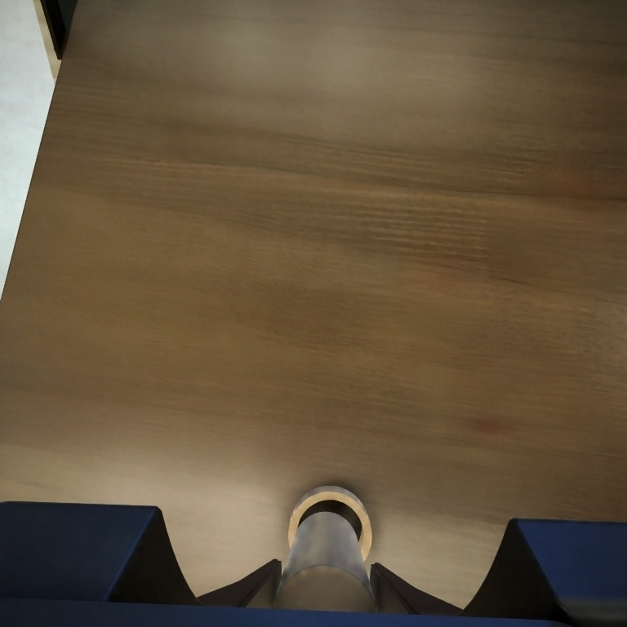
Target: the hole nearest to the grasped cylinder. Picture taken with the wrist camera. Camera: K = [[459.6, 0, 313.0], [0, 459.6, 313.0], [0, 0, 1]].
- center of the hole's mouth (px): [329, 535]
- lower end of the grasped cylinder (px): [325, 546]
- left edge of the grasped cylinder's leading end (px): [293, 546]
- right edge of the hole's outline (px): [363, 535]
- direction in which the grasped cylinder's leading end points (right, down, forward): [0.03, 0.25, 0.97]
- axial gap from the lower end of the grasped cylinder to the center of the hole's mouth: 15 mm
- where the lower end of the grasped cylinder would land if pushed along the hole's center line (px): [325, 536]
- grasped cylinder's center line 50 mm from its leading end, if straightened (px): [325, 593]
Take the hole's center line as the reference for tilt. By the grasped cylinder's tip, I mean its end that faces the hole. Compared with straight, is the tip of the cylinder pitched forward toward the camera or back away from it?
The tip is pitched back away from the camera.
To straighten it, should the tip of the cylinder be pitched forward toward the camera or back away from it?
The tip should be pitched forward toward the camera.
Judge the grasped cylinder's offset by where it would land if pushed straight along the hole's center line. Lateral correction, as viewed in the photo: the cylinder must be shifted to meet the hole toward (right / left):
Right
